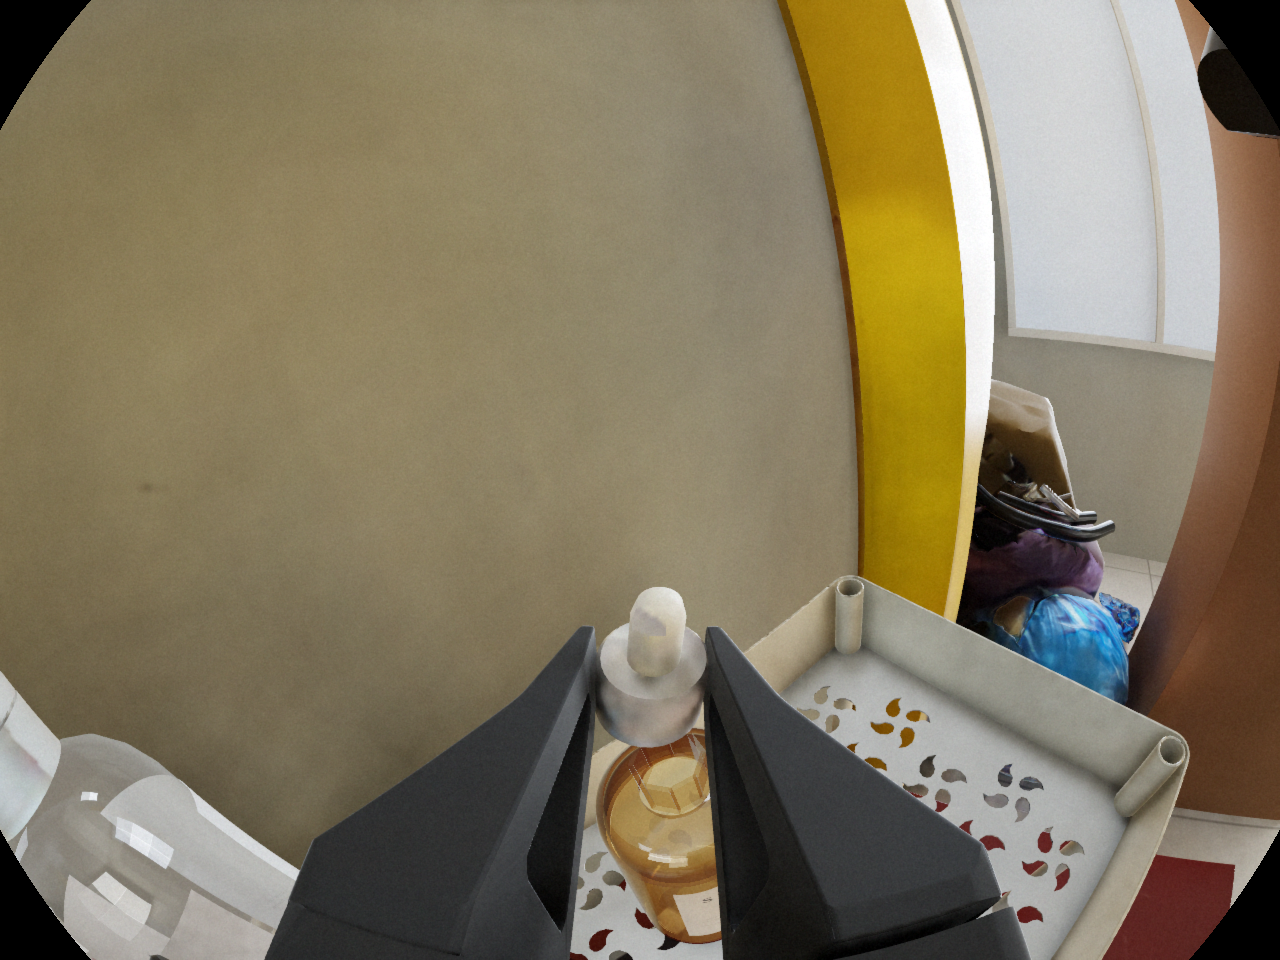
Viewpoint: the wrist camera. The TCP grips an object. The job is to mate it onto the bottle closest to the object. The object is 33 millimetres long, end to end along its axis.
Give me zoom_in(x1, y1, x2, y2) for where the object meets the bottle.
zoom_in(530, 550, 810, 830)
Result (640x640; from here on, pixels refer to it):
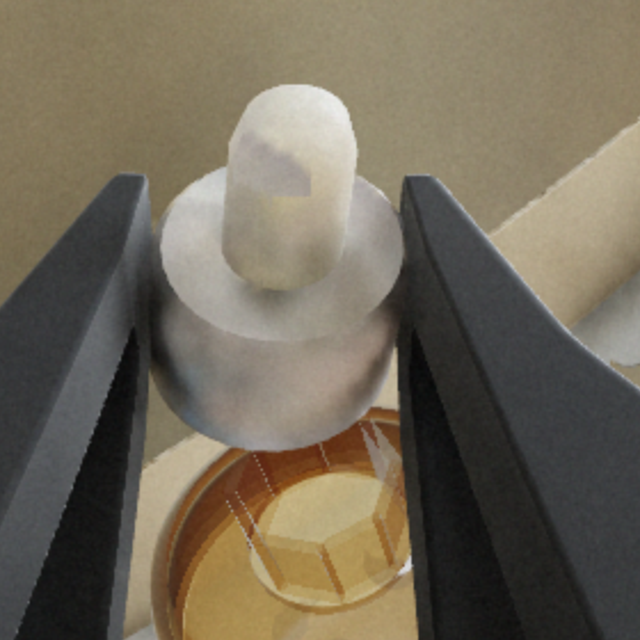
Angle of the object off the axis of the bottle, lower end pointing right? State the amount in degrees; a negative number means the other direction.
-10
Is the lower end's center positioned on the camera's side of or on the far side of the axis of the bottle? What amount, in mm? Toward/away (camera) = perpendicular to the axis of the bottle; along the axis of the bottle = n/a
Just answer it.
Far side, 4 mm
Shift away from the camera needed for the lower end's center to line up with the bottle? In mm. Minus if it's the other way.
-4
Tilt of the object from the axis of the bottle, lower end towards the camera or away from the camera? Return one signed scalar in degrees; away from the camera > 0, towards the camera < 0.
+8
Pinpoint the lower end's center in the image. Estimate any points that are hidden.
(270, 347)
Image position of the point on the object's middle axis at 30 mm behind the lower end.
(269, 145)
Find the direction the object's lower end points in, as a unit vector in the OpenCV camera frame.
[0.01, 0.86, 0.52]
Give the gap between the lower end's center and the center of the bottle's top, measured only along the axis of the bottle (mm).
19 mm
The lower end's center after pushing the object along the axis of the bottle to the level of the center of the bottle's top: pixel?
(307, 448)
